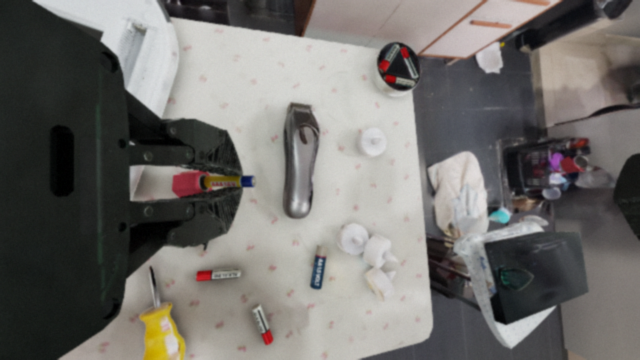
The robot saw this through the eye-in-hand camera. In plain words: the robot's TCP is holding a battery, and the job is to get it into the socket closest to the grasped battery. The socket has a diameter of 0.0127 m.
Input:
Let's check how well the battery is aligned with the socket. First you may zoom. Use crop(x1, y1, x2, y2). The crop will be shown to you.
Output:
crop(180, 120, 280, 220)
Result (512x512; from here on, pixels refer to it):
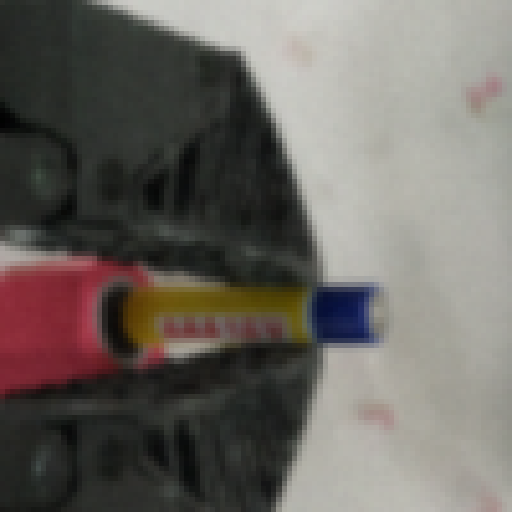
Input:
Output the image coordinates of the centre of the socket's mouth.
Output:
[125, 321]
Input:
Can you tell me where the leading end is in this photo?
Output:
[139, 315]
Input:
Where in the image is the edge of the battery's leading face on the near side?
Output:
[119, 318]
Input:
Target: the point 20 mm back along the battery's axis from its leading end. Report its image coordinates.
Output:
[247, 315]
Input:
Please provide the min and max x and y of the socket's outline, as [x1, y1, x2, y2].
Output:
[99, 283, 149, 358]
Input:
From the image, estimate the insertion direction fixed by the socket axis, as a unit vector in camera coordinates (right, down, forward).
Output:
[-0.98, 0.12, 0.16]
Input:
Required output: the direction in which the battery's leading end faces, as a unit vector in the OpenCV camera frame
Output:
[-0.98, 0.01, 0.18]
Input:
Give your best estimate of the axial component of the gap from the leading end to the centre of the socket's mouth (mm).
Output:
1.6
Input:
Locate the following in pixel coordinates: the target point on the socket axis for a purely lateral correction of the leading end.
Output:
[134, 320]
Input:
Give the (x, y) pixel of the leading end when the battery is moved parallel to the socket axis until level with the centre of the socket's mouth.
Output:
[131, 317]
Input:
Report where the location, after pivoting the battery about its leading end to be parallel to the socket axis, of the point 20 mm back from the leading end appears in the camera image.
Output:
[247, 301]
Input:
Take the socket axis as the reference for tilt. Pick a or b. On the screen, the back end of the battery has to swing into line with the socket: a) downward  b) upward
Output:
b
